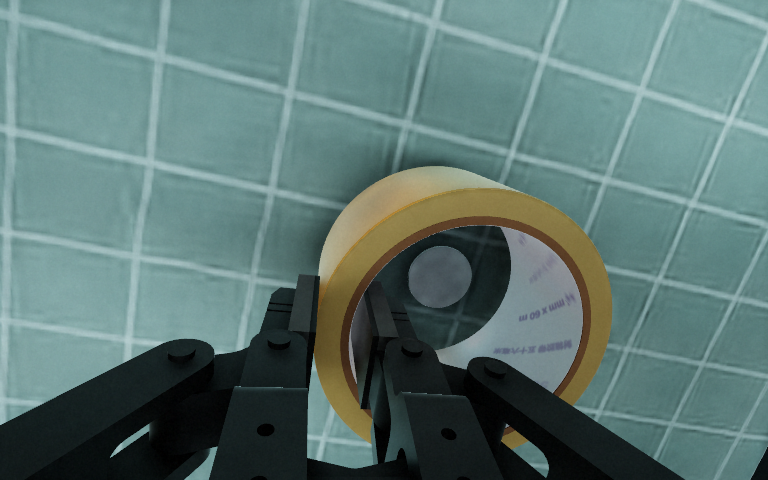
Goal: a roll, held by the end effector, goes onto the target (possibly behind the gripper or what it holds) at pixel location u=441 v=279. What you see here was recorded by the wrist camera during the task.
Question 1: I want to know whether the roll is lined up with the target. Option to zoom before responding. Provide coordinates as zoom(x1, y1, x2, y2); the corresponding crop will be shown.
zoom(250, 50, 580, 380)
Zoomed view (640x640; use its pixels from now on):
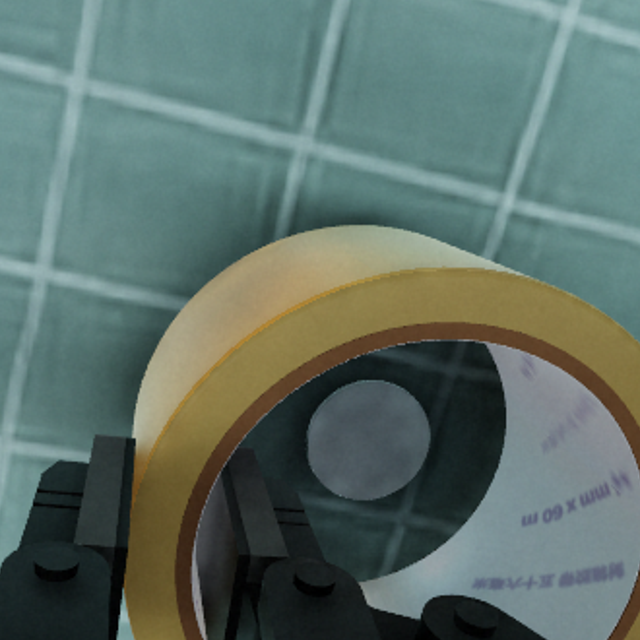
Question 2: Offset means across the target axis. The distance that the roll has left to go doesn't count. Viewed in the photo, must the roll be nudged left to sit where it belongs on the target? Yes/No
No
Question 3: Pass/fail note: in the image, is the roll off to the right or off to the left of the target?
Off to the left
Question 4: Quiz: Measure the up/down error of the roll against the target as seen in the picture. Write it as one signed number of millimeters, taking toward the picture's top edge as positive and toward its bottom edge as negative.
+2.2 mm
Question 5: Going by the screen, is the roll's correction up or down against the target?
The correction is down on the screen.
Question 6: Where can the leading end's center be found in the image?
[347, 438]
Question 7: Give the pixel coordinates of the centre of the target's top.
[371, 445]
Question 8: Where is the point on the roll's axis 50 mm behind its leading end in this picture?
[417, 551]
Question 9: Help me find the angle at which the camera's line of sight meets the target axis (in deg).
27°
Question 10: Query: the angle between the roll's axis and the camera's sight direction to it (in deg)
26°
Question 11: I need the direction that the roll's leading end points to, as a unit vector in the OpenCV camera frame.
[-0.12, -0.29, 0.95]
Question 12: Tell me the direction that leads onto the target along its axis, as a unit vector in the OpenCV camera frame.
[-0.13, -0.28, 0.95]
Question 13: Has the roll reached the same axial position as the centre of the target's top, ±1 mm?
yes
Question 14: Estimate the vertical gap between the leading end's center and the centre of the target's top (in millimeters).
0.4 mm
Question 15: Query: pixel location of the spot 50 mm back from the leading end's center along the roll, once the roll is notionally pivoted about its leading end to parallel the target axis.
[419, 549]
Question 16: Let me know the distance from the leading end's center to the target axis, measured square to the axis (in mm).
6.2 mm
